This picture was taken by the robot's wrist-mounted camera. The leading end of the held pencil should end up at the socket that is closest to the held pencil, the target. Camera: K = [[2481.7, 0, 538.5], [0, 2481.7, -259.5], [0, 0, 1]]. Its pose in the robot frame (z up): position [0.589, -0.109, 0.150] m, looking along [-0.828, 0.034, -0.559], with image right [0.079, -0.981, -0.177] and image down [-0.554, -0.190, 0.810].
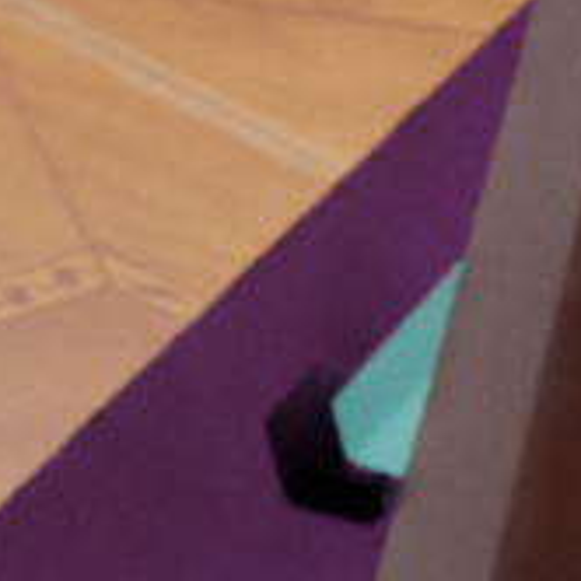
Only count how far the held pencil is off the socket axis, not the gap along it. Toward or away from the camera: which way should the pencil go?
Away from the camera

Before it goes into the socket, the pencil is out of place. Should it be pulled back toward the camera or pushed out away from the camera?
Pushed out

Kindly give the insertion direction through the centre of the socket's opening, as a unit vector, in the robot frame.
[-1.00, 0.06, 0.00]

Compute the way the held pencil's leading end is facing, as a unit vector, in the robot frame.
[-0.96, 0.28, 0.06]

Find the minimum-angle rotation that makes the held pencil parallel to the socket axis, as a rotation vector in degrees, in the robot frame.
[0, -3, 13]

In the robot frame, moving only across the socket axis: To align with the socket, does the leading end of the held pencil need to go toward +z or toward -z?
-z

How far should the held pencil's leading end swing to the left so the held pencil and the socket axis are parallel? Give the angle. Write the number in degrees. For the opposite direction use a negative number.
-13

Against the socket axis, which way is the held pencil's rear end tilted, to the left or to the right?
right

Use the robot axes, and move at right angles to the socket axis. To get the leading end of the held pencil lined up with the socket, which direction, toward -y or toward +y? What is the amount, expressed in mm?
2.5 mm +y

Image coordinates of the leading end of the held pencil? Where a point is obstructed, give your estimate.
x=384, y=421

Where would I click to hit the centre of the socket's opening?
x=346, y=442

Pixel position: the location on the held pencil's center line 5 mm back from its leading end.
x=405, y=400

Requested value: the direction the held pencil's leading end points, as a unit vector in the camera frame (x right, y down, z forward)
[-0.36, 0.53, 0.77]

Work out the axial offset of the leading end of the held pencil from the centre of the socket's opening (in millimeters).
10.8

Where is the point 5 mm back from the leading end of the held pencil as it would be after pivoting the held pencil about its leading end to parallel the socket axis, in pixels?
x=390, y=400

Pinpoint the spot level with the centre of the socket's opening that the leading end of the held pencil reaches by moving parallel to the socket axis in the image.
x=373, y=464
